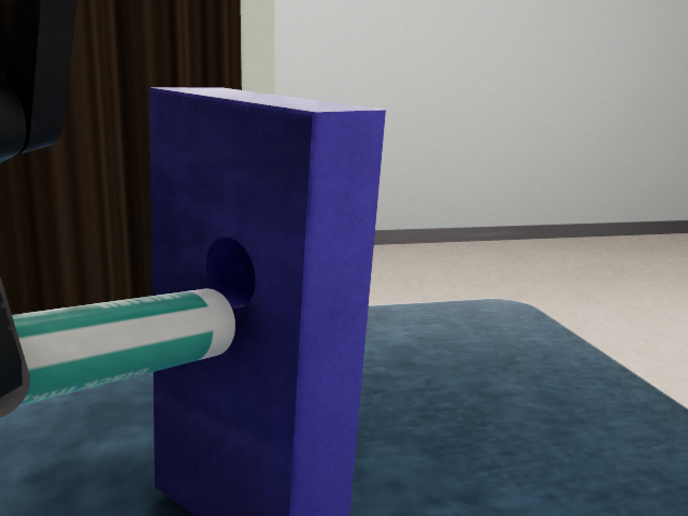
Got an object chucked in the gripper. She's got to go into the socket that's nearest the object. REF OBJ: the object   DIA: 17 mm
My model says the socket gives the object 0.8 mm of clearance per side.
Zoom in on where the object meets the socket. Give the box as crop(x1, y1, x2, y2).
crop(0, 120, 390, 510)
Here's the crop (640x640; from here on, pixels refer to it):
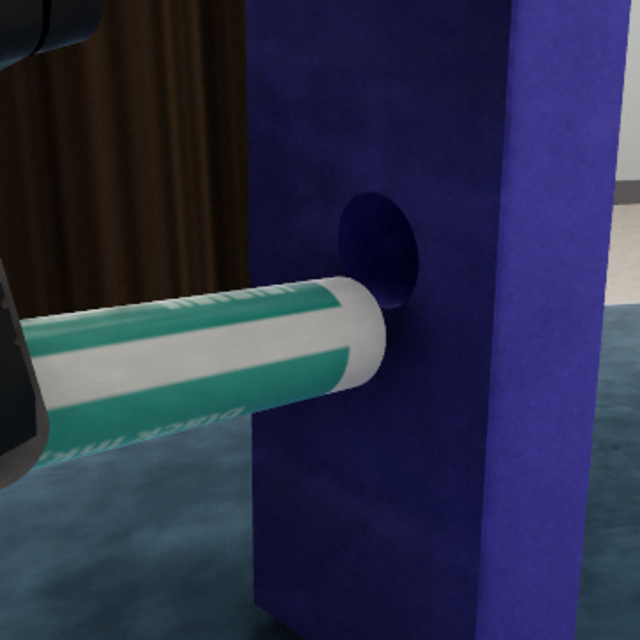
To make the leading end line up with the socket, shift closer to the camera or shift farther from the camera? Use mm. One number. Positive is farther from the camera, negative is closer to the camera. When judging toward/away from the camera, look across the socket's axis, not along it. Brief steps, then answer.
Leading end at [345, 331], socket at [377, 250]
Gap along the axis ≈ 6.7 mm
Pushed straight in, it lands at [378, 320]
Its miss has a component of 18.8 px farther from the camera
Scale that way ≈ 4.11 px/mm
Offset = 18.8 / 4.11 = 4.6 mm
Answer: -4.6
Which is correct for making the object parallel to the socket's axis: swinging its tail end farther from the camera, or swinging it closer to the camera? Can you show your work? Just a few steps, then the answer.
Leading end at [345, 331]
30 mm back along its center line: [182, 363]
If it were straight, that would be at [171, 390]
The difference has a component of 16.0 px closer to the camera
At about 3.91 px/mm, that's 16.0 / 3.91 = 4.1 mm
Its tail end leans asin(4.1 / 30) = 8° that way, so its leading end points farther from the camera
Answer: farther
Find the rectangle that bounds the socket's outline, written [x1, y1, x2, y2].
[337, 191, 418, 308]
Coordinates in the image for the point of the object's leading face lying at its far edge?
[308, 341]
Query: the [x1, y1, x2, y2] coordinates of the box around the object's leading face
[306, 276, 387, 386]
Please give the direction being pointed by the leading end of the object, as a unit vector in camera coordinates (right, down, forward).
[0.54, -0.06, 0.84]
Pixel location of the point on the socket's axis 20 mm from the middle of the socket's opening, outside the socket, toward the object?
[270, 279]
